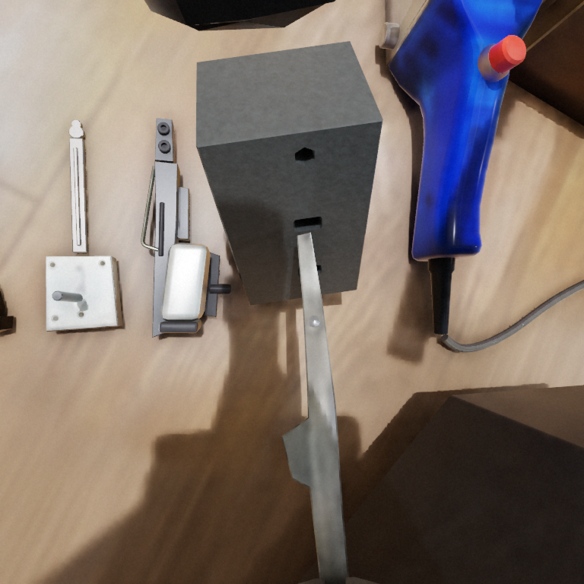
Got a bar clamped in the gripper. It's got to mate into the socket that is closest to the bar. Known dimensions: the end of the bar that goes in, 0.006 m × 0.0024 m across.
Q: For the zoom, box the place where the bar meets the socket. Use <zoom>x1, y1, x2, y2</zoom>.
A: <zoom>230, 190, 360, 320</zoom>
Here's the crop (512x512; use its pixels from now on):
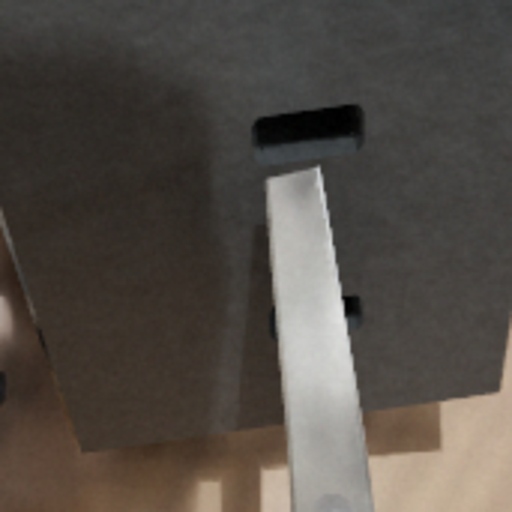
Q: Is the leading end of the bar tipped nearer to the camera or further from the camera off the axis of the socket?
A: nearer
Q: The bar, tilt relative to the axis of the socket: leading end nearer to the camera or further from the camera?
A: nearer
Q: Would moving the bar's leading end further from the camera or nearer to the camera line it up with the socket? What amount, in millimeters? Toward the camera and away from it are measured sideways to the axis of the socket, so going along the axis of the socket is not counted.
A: 0.1 mm nearer
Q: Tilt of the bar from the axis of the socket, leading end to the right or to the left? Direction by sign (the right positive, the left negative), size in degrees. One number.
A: 4
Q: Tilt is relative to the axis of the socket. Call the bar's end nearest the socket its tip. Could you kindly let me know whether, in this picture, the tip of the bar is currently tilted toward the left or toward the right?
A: The tip is tilted toward the right.
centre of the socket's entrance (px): (308, 135)
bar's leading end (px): (292, 174)
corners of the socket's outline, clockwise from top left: (250, 118), (363, 102), (363, 151), (255, 167)
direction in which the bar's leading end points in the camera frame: [-0.07, -0.91, 0.40]
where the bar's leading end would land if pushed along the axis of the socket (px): (286, 141)
